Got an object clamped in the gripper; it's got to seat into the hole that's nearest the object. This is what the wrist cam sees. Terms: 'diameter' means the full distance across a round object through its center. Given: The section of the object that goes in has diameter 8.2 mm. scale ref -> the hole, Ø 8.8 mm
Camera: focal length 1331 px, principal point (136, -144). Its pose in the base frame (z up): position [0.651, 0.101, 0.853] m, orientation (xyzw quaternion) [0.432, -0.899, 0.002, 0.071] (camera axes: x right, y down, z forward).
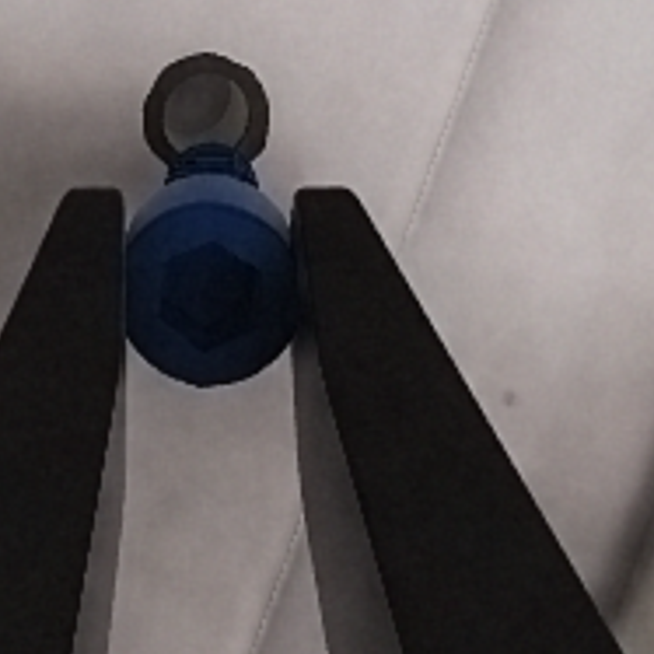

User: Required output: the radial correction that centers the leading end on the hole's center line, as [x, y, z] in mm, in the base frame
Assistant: [1.0, -3.3, 0.0]
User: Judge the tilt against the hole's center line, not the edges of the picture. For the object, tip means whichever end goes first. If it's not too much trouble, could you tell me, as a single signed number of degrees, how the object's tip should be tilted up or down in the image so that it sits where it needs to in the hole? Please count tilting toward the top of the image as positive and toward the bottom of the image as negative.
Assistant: +2°
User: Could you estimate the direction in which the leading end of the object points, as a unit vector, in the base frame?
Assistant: [-0.15, -0.13, -0.98]
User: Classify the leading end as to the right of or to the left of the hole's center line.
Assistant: left
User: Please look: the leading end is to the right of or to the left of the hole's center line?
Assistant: left
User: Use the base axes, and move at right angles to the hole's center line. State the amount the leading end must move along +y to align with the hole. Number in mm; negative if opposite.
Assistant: -3
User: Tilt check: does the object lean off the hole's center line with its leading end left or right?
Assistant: right
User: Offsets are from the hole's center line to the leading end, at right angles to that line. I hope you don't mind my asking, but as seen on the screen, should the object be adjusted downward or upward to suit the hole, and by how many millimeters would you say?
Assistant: Upward, 3 mm
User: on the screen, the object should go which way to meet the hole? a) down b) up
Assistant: b
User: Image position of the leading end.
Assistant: (211, 186)
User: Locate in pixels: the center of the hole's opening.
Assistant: (206, 117)
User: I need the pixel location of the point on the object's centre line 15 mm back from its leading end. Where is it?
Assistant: (209, 237)
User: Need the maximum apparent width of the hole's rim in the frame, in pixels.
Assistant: 89
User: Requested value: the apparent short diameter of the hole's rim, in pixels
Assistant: 85
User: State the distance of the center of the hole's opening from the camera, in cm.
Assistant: 13.5 cm
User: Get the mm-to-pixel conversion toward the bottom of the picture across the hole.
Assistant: 9.9
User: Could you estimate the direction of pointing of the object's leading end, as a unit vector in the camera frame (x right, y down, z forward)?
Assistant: [0.06, -0.02, 1.00]
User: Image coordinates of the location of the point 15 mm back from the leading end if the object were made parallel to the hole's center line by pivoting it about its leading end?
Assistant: (246, 244)
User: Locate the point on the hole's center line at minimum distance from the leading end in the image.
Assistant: (233, 154)
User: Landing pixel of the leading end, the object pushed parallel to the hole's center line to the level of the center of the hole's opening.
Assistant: (187, 146)
